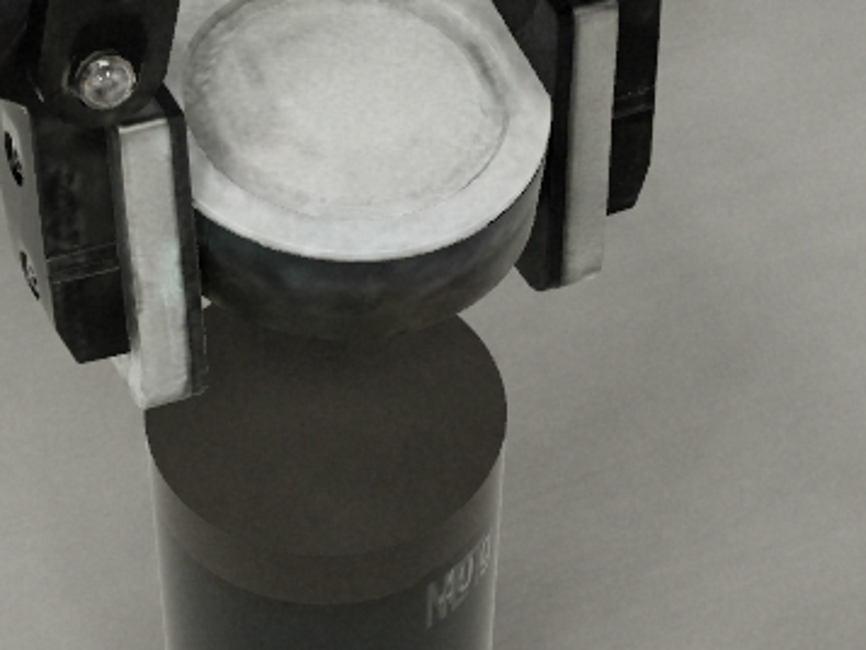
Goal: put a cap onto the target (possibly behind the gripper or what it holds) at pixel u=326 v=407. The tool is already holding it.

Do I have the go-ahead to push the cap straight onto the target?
Not yet. Tilt the cap's top 4 deg left, pivoting on its lower end. Move the cap 1.2 mm left and 1.1 mm away from the camera. Then push it straight on.
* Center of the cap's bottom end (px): (336, 180)
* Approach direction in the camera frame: [-0.04, 0.62, 0.78]
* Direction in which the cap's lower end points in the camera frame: [-0.11, 0.60, 0.79]
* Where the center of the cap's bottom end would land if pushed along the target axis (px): (337, 415)
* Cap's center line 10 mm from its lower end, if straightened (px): (335, 110)
